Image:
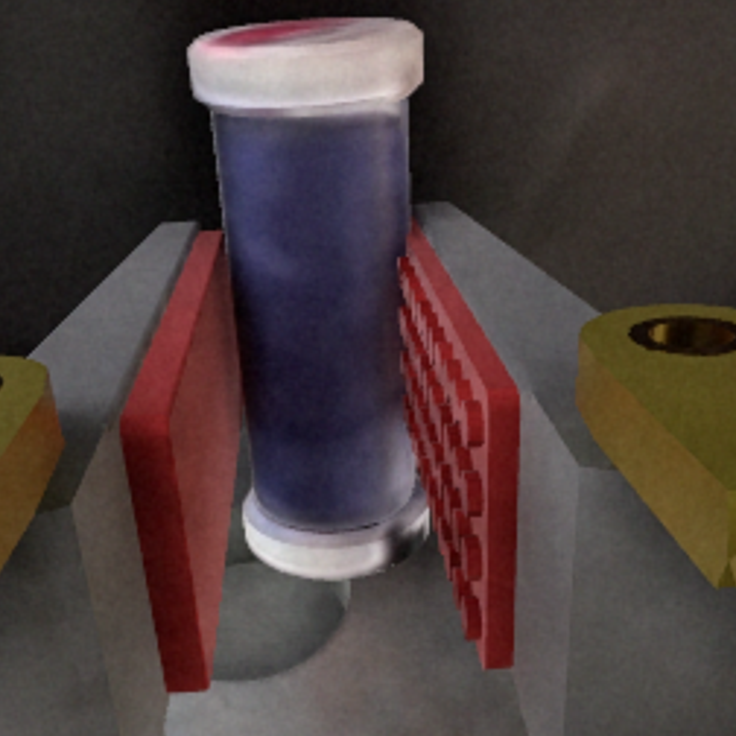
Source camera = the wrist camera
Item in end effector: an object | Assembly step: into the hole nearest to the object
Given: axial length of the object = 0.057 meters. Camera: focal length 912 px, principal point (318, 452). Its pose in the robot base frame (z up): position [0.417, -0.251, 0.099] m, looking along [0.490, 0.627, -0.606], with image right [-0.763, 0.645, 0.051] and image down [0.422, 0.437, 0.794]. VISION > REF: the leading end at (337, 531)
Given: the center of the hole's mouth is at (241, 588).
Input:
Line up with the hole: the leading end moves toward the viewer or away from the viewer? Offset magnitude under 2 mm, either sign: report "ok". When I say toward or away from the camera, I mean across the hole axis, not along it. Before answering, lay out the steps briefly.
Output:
Leading end at (337, 531), hole at (241, 588)
Gap along the axis ≈ 4.4 mm
Pushed straight in, it lands at (338, 549)
Its miss has a component of 25.4 px away from the viewer
Scale that way ≈ 6.76 px/mm
Offset = 25.4 / 6.76 = 3.8 mm
Final answer: toward

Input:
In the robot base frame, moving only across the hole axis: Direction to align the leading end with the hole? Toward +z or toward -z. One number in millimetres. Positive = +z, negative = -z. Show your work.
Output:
Move to the right ≈ -13.0 mm, along [-0.79, 0.61, -0.08]
Move away from the viewer ≈ -3.7 mm, along [0.07, -0.05, -1.00]
z: -13.0 × -0.08 + -3.7 × -1.0 = 4.7 mm
Final answer: +4.7

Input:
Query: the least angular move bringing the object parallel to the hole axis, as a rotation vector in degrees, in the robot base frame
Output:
[-17, 13, 0]

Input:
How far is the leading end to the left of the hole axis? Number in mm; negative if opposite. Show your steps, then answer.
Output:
Leading end at (337, 531), hole at (241, 588)
Gap along the axis ≈ 4.4 mm
Pushed straight in, it lands at (338, 549)
Its miss has a component of 100.8 px to the right
Scale that way ≈ 7.78 px/mm
Offset = 100.8 / 7.78 = 13.0 mm
Final answer: -13.0

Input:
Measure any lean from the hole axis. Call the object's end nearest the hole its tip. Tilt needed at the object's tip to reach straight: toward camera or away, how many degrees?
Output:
Away, 21°

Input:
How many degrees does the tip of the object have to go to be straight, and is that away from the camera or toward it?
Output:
21°, away from the camera

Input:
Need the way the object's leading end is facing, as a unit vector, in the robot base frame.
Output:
[0.57, 0.74, 0.36]

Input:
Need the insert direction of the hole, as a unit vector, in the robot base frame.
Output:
[0.61, 0.79, 0.00]

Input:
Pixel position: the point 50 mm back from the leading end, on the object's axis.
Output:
(312, 119)

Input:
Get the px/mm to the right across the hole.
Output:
7.9

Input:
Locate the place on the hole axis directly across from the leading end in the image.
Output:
(238, 570)

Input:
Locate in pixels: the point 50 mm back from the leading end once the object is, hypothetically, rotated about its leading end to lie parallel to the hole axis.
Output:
(321, 207)

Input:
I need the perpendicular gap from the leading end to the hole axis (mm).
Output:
13.5 mm
